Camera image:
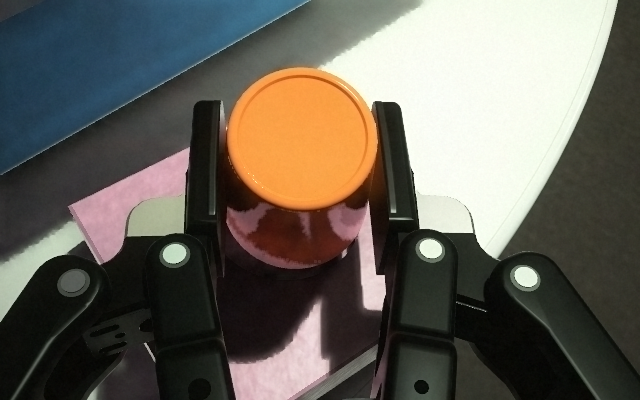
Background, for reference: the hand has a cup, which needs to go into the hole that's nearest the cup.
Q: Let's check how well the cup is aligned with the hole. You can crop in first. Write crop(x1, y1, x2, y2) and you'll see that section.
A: crop(110, 0, 470, 360)
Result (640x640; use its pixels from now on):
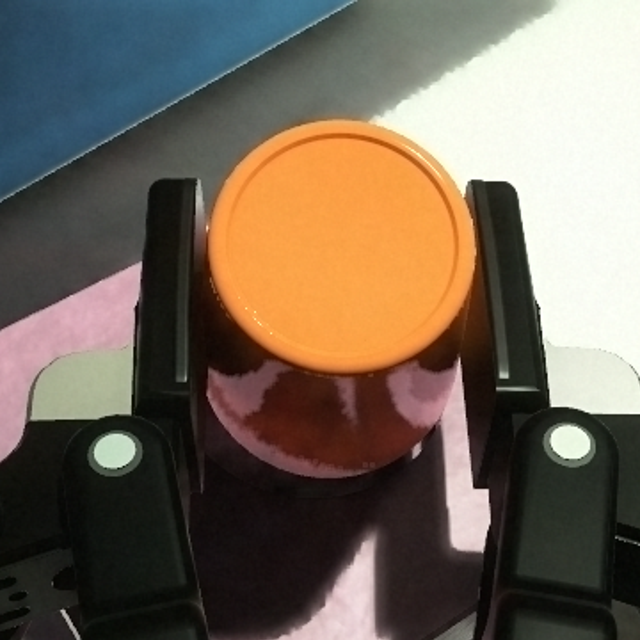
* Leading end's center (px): x=328, y=349
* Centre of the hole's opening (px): x=312, y=370
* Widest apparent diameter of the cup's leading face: 258 px
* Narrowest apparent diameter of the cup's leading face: 250 px
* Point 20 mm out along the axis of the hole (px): x=317, y=305
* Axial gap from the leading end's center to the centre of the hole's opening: 8 mm
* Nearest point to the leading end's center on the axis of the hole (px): x=314, y=347
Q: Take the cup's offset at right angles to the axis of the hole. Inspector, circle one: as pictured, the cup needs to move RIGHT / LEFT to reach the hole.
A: Left
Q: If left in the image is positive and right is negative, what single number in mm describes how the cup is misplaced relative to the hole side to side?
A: -2 mm
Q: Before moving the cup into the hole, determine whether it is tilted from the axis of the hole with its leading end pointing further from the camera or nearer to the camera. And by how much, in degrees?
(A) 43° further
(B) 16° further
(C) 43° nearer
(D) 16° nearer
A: B
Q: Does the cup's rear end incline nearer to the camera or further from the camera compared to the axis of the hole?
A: Nearer
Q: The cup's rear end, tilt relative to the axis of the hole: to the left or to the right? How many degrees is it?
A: 0°
